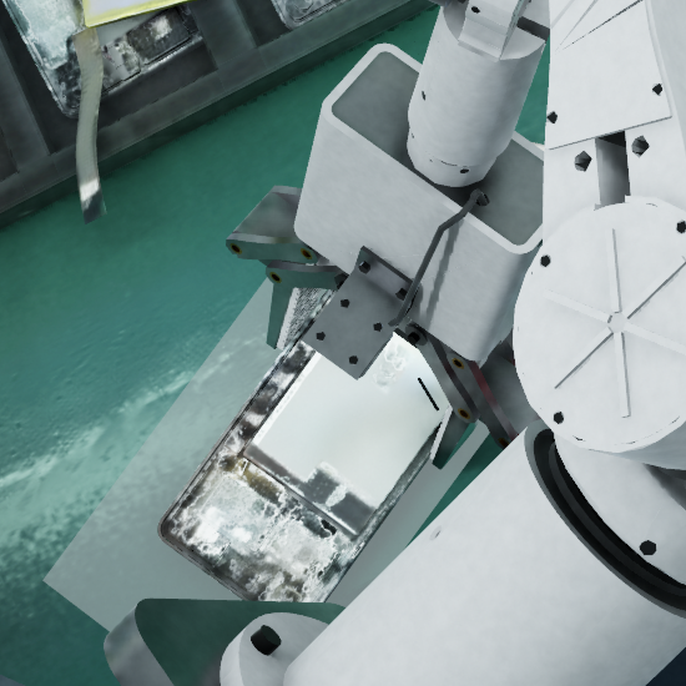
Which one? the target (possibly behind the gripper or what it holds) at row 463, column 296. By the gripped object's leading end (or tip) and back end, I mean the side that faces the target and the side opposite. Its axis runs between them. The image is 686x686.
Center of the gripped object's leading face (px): (334, 435)
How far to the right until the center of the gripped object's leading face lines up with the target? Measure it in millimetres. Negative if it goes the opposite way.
-19.2
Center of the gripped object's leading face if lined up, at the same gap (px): (290, 458)
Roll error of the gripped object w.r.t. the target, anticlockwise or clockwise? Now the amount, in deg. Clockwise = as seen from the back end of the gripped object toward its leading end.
Anticlockwise, 1 degree
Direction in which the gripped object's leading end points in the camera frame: [0.08, 0.14, 0.99]
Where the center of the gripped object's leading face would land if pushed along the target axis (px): (341, 440)
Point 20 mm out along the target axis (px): (283, 454)
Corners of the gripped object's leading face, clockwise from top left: (379, 223), (524, 326), (289, 651), (145, 545)
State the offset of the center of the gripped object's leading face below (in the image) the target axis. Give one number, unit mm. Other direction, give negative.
-8.7
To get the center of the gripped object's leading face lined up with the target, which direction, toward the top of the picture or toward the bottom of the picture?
Down
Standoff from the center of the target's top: 10.2 mm
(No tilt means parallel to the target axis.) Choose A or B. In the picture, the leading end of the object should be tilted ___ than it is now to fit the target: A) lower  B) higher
A
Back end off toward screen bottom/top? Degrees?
Toward screen bottom, 5°
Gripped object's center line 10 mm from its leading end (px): (332, 433)
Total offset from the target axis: 21.1 mm
